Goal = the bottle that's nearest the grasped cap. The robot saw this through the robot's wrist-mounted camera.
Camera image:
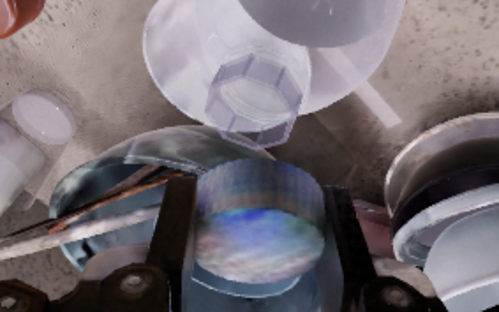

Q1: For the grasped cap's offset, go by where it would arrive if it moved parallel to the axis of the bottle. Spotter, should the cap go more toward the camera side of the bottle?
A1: Yes
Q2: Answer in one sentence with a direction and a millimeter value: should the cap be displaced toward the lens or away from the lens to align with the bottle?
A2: It should be displaced 2 mm toward the lens.
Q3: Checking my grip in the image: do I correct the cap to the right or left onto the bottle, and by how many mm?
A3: Left, 11 mm
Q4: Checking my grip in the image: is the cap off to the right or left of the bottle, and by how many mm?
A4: Right, 11 mm
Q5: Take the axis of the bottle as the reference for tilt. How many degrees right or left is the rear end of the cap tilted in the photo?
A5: 14.2° right.
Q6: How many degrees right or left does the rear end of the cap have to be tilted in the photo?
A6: 14.2° left.
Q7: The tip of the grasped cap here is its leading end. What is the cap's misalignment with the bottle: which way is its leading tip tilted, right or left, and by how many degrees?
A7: Left, 14.2 degrees
